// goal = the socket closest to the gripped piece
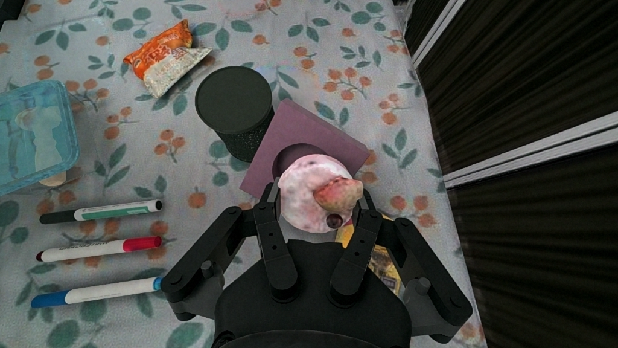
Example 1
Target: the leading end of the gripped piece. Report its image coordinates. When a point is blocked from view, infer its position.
(317, 185)
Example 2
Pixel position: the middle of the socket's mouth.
(303, 173)
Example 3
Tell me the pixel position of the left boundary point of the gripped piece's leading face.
(284, 178)
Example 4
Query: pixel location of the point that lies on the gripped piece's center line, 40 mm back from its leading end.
(314, 212)
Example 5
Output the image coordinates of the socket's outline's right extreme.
(334, 179)
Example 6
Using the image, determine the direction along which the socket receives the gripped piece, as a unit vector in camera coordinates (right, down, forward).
[0.09, -0.44, 0.90]
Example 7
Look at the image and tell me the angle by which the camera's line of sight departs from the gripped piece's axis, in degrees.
30°
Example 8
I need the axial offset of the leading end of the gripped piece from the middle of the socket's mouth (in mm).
34.8 mm
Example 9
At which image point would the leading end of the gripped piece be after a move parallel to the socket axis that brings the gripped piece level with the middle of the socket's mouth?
(319, 169)
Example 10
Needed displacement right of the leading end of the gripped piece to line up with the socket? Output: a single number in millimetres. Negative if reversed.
-15.8
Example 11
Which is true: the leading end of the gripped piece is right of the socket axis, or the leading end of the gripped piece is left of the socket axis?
Right
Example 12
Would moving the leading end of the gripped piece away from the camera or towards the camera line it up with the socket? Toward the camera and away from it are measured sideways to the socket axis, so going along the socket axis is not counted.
Away
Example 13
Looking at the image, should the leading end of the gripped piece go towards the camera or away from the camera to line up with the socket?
Away
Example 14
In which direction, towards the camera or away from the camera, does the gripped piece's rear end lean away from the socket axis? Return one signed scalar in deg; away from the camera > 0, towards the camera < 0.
1
